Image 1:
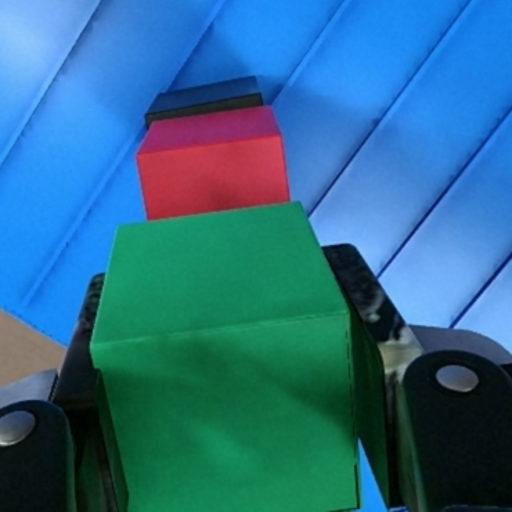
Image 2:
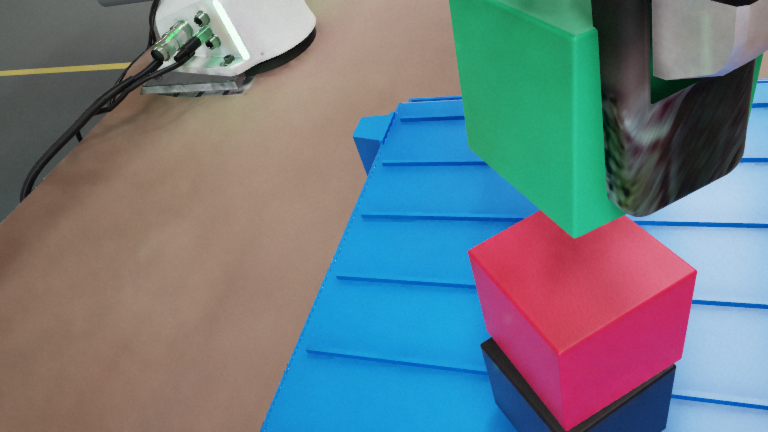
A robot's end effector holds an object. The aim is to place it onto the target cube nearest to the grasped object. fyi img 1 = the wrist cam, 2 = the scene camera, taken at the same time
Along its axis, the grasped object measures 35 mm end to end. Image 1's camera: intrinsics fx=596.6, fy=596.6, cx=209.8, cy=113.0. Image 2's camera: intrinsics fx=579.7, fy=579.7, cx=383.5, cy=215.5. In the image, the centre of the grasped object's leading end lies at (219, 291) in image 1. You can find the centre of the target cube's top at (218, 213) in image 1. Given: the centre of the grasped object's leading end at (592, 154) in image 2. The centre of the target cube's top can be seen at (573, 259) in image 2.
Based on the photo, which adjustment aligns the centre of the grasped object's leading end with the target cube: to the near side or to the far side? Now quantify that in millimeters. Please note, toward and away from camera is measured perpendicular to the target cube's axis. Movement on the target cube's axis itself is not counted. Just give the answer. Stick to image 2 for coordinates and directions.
3.1 mm to the near side

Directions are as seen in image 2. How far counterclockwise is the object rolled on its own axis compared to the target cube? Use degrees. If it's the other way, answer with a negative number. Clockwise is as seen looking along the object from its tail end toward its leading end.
-1.3

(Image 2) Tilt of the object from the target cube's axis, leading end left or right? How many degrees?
1.7° left

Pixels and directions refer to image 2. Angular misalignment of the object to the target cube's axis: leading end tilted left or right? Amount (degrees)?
1.7° left

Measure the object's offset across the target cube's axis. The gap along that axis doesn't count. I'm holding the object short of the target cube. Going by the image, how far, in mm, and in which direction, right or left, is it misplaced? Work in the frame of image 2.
4.3 mm, right

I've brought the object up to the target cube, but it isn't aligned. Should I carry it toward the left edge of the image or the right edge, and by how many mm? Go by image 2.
The left edge, 4.3 mm

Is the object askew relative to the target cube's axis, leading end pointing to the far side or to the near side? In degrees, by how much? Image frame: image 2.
5.8° to the near side

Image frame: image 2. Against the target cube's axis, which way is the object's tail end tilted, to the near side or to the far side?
Far side

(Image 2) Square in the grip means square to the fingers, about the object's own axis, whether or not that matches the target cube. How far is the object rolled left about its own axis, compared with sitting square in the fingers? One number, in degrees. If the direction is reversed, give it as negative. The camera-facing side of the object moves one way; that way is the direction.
+1.3

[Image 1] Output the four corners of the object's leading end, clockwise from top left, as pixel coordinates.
(116, 224), (300, 199), (314, 353), (145, 377)

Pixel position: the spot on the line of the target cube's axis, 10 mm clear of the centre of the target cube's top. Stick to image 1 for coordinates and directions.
(217, 230)

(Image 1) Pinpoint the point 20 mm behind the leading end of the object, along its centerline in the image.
(226, 360)

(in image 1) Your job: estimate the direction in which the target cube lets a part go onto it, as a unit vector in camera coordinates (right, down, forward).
[0.03, -0.21, 0.98]

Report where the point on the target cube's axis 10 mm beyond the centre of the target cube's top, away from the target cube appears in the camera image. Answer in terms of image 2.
(572, 229)

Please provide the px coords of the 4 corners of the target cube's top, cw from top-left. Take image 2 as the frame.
(465, 249), (585, 182), (700, 270), (558, 356)

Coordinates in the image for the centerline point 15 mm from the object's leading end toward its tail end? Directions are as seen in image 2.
(594, 84)

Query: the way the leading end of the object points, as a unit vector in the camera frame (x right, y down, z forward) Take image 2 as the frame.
[0.20, 0.76, 0.62]

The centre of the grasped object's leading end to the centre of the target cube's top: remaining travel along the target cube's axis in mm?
28.1 mm

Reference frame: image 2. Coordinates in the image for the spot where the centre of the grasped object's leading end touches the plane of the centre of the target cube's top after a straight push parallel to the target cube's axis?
(593, 248)

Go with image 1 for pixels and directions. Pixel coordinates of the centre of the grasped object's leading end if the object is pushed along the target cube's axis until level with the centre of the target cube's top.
(221, 233)

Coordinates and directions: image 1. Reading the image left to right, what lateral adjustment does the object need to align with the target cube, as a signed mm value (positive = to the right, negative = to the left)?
-0.8 mm

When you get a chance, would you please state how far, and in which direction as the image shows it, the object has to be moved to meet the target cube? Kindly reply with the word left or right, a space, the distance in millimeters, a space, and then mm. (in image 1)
left 0.8 mm
